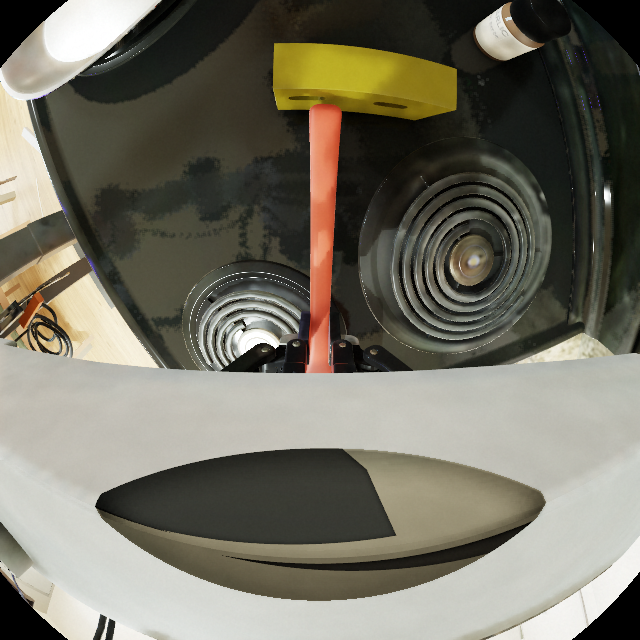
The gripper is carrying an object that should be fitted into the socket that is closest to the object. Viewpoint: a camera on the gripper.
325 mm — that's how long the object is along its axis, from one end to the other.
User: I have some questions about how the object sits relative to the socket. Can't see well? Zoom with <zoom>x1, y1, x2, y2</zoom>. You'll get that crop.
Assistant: <zoom>250, 60, 410, 220</zoom>
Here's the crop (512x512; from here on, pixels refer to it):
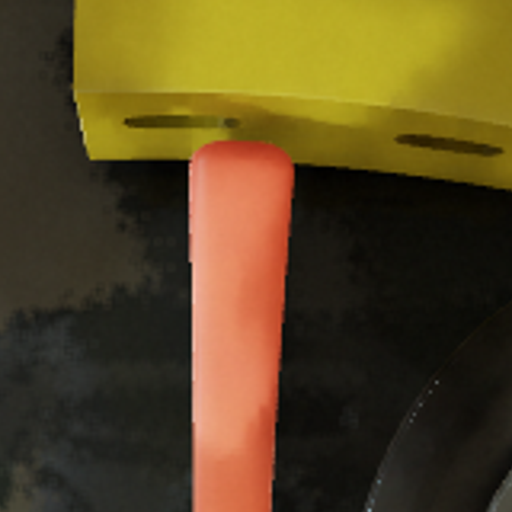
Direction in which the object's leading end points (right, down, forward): [0.03, -0.88, -0.47]
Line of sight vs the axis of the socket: 76°
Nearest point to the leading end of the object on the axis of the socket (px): (182,147)
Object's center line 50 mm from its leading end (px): (235,381)
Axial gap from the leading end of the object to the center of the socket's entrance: 5.6 mm
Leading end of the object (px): (242,143)
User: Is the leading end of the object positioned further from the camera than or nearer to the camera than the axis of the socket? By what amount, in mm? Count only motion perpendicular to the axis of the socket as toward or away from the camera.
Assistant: Unclear from this view: somewhere between 12.0 mm nearer and 1.0 mm further. I'd look again from closer, or from another side.
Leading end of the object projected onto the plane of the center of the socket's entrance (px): (242,117)
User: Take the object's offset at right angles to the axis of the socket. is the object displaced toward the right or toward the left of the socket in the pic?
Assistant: toward the right
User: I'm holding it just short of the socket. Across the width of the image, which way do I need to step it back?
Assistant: To the left.
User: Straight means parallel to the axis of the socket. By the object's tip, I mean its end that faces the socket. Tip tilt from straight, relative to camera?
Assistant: 3° away from the camera.
